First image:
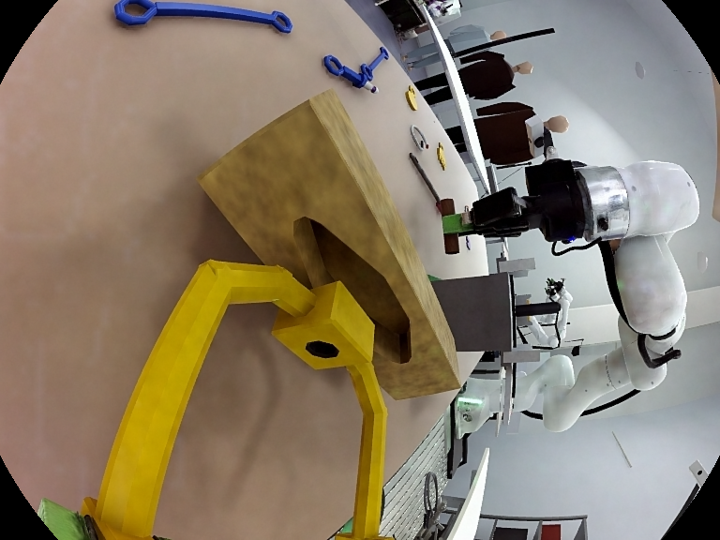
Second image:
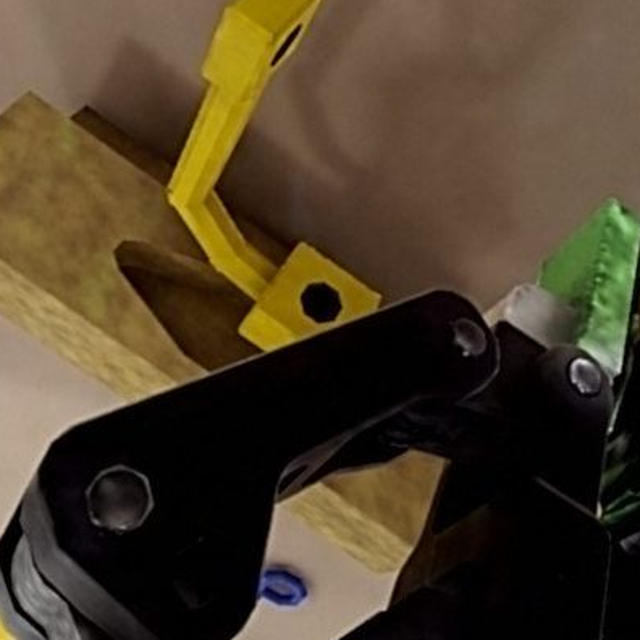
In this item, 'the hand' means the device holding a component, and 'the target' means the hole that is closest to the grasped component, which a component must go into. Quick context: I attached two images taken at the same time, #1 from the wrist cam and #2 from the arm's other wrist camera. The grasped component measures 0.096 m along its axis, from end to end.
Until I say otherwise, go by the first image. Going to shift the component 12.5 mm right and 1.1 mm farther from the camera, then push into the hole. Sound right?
No. Tilt the component's back end 2° closer to the camera, pivoting on its leading end. Then make that move, and push it straight in.
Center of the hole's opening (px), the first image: x=364, y=310
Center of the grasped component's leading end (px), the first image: x=329, y=310
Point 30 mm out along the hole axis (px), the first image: x=359, y=385
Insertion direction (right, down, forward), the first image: [0.06, -0.66, 0.75]
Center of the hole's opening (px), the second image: x=253, y=341
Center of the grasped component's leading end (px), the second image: x=300, y=325
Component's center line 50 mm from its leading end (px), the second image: x=373, y=244
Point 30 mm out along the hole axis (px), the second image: x=289, y=303
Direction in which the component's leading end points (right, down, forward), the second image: [-0.43, 0.51, 0.74]
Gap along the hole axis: 3.3 mm
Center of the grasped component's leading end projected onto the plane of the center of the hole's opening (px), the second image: x=296, y=328
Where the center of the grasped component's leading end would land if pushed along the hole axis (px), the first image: x=331, y=303
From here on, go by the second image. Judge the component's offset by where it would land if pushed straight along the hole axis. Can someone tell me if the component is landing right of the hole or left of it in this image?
It's landing right of it.
